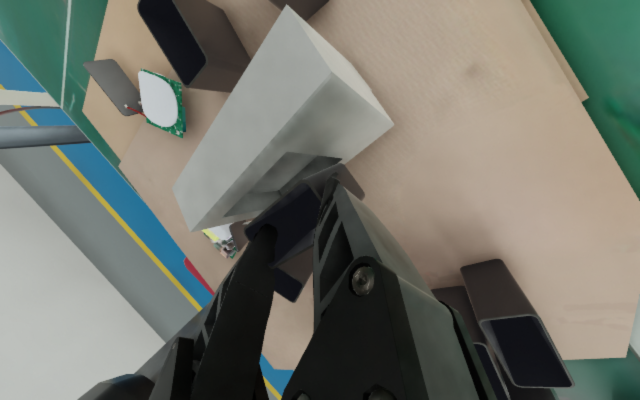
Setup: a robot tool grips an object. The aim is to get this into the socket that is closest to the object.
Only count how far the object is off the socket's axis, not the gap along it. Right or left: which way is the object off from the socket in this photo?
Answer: It's off to the right.
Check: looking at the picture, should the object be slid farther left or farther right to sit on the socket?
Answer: Farther left
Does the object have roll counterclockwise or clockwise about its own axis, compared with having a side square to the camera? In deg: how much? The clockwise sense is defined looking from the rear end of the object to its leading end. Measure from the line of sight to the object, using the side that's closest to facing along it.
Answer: Counterclockwise, 35 degrees
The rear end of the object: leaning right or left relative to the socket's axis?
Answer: Right
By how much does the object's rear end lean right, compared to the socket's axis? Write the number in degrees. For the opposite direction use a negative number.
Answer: +7
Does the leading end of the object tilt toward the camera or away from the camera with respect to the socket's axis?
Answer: Toward
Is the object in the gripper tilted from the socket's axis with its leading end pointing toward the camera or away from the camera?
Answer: Toward
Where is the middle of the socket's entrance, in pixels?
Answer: (286, 186)
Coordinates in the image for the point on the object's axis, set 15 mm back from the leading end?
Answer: (308, 213)
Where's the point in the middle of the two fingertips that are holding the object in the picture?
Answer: (302, 212)
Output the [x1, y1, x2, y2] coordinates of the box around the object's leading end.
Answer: [241, 161, 340, 229]
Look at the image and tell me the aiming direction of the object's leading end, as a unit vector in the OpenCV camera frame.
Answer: [-0.58, -0.81, -0.01]
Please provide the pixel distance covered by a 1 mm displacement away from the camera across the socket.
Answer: 0.5
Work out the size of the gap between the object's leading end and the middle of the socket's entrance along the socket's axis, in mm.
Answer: 6 mm
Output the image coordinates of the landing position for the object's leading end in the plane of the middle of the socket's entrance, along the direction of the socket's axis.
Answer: (289, 184)
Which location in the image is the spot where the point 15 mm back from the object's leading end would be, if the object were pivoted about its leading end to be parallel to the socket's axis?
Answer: (306, 214)
